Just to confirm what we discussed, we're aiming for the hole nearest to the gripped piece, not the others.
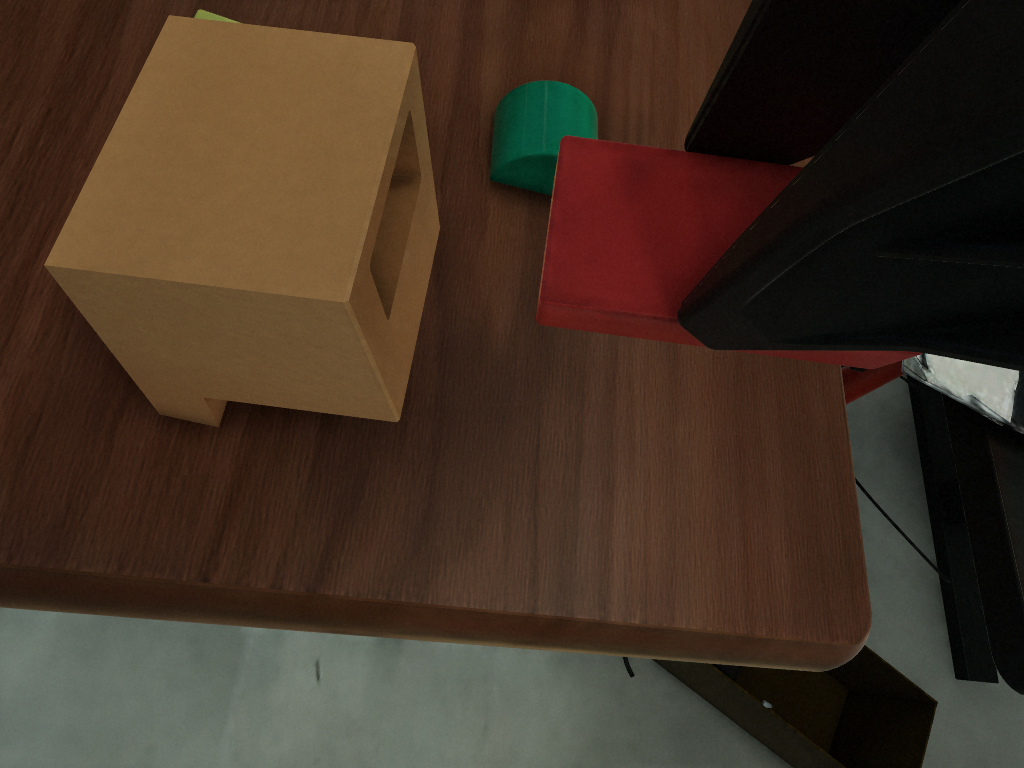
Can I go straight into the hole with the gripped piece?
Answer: Not yet. Twist the gripped piece 13.1° clockwise, as seen from its back end. Then guide it straight in.
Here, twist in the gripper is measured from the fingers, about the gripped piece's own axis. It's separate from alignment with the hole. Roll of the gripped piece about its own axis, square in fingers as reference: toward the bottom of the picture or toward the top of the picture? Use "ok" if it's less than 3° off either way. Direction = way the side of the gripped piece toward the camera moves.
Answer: down
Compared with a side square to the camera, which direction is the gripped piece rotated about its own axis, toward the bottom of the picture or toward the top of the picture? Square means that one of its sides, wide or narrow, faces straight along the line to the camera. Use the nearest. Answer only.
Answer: up
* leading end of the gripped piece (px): (546, 233)
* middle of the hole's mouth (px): (398, 216)
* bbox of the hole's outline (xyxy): [368, 105, 421, 323]
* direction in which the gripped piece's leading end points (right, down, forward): [-0.99, -0.13, -0.01]
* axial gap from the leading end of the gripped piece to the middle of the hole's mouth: 25 mm
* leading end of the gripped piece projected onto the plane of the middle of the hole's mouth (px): (399, 215)
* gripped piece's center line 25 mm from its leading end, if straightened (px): (695, 250)
